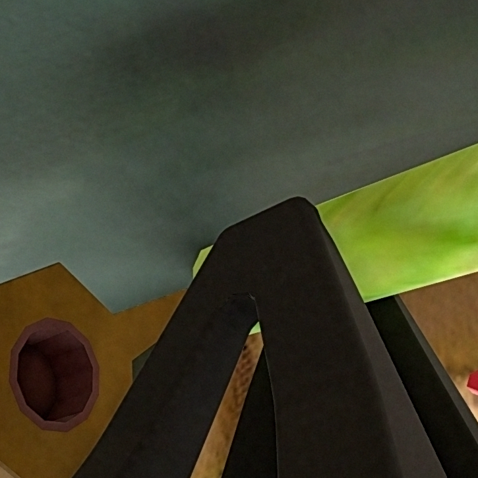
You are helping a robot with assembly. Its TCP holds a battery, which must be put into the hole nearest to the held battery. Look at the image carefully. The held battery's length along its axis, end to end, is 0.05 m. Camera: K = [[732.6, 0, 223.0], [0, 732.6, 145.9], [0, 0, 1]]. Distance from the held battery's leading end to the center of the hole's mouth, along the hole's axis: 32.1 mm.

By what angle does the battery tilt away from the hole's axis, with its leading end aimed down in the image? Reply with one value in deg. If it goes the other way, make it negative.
-2
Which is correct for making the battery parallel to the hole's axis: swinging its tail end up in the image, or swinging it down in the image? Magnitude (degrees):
up, 2°
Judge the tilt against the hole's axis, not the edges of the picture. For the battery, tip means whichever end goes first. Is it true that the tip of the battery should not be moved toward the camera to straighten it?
No
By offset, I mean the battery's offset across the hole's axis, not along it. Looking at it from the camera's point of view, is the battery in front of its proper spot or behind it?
behind
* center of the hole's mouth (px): (56, 373)
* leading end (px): (220, 291)
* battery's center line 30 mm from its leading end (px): (398, 233)
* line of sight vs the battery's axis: 51°
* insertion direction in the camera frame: [-0.75, 0.39, 0.54]
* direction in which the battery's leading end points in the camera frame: [-0.74, 0.36, 0.57]
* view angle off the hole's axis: 39°
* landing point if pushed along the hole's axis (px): (80, 345)
